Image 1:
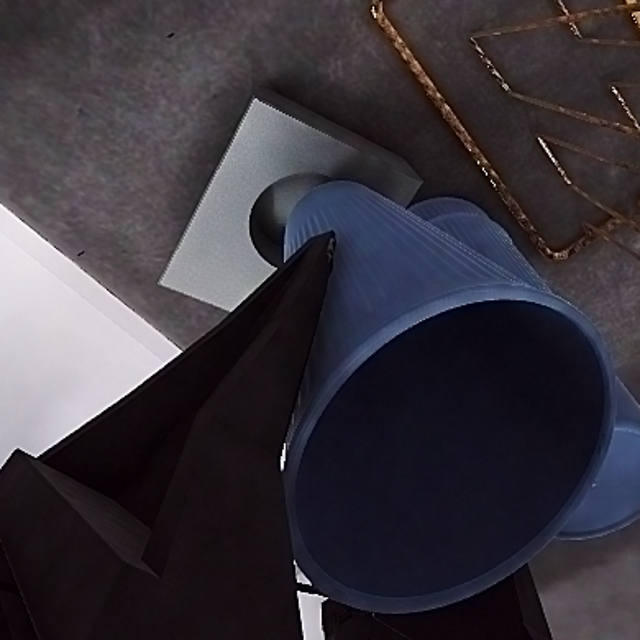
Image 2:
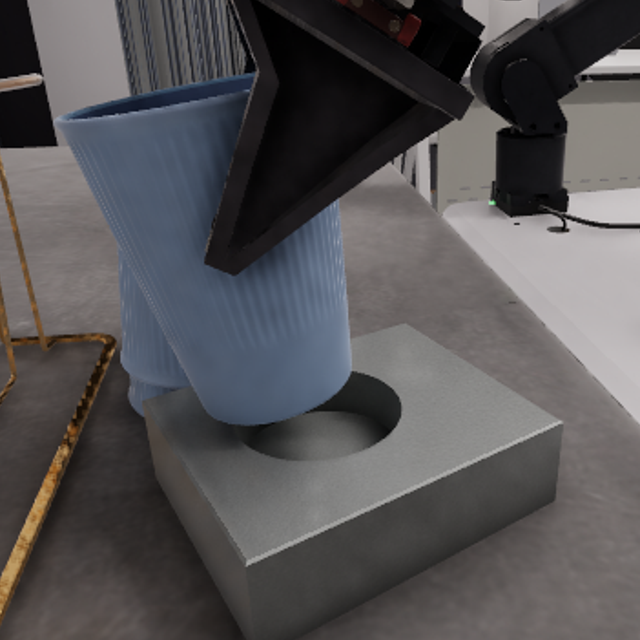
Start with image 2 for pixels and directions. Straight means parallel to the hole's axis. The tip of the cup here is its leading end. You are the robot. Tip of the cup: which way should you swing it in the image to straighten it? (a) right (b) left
b

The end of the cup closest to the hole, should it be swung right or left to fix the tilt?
It should be swung left.

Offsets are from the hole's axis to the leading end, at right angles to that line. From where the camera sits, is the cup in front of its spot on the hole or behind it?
behind

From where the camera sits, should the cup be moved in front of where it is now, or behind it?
in front

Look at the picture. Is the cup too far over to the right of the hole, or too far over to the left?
left
